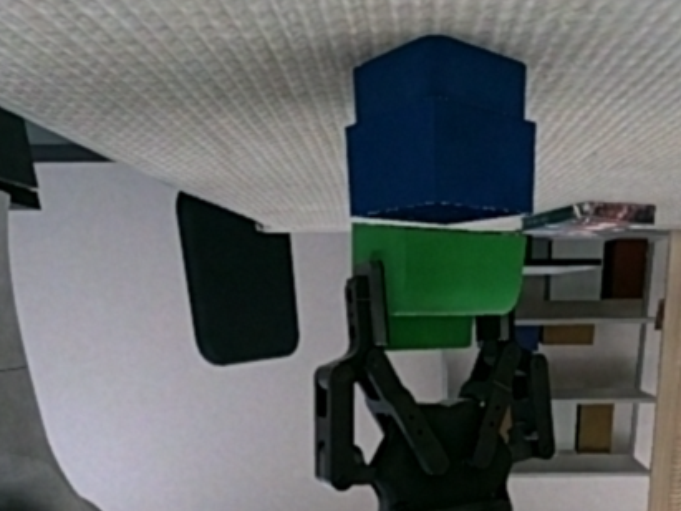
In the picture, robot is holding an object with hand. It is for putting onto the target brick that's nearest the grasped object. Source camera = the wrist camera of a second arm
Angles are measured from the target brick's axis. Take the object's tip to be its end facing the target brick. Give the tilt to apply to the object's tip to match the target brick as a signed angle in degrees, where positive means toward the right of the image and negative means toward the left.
-4°
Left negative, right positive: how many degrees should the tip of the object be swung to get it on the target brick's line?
-4°
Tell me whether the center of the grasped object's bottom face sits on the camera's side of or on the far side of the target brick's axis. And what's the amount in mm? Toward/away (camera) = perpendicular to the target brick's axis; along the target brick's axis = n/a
Unclear from this view: somewhere between 11.0 mm to the camera's side and 15.0 mm to the far side. A closer look or another angle would help.
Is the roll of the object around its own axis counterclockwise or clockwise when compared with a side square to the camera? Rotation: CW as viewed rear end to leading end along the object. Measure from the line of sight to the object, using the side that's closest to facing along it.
clockwise
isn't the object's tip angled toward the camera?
yes
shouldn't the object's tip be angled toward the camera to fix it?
no
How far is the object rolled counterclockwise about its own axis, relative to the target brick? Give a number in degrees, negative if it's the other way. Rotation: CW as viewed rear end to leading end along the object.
13
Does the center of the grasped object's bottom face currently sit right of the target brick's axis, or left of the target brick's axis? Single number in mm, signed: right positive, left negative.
-2.3
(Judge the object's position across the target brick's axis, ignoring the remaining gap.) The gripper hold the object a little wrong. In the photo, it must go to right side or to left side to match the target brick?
Right side
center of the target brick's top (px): (441, 215)
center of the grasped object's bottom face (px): (436, 228)
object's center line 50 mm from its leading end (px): (431, 336)
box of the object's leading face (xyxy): [351, 222, 527, 235]
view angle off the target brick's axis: 84°
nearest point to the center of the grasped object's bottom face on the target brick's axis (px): (441, 228)
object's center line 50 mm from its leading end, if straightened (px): (438, 337)
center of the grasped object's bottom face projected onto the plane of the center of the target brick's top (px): (436, 215)
